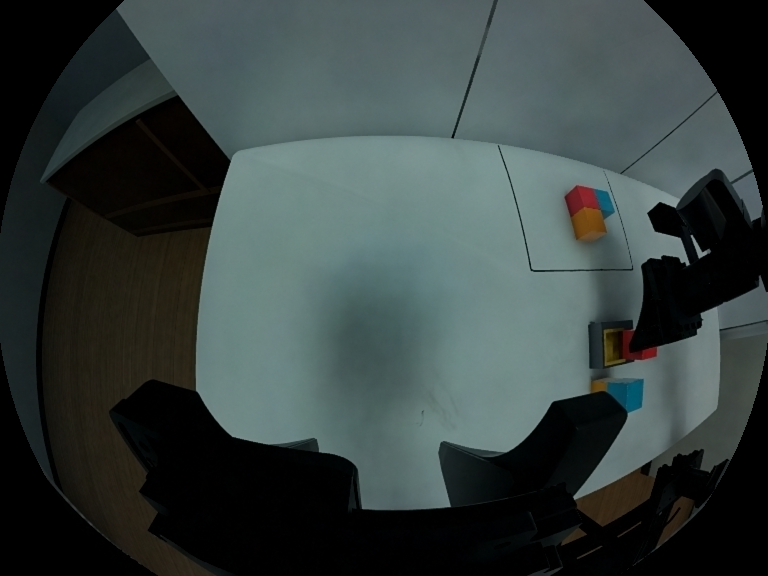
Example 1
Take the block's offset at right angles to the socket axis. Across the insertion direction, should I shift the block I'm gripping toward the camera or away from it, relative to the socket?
I should shift it toward the camera.
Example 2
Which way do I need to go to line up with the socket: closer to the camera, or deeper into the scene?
Closer to the camera.
